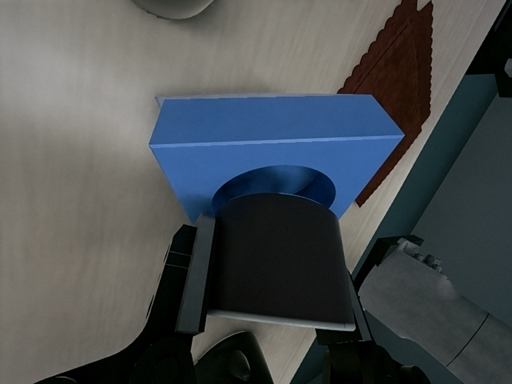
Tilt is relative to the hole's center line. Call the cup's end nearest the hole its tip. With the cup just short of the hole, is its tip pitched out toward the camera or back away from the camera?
Out toward the camera

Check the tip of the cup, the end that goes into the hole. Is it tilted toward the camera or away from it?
Toward the camera

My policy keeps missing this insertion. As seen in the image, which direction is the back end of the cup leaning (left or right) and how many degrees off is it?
Left, 11 degrees

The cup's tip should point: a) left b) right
a

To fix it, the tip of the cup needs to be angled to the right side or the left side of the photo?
It needs to be angled to the left side.
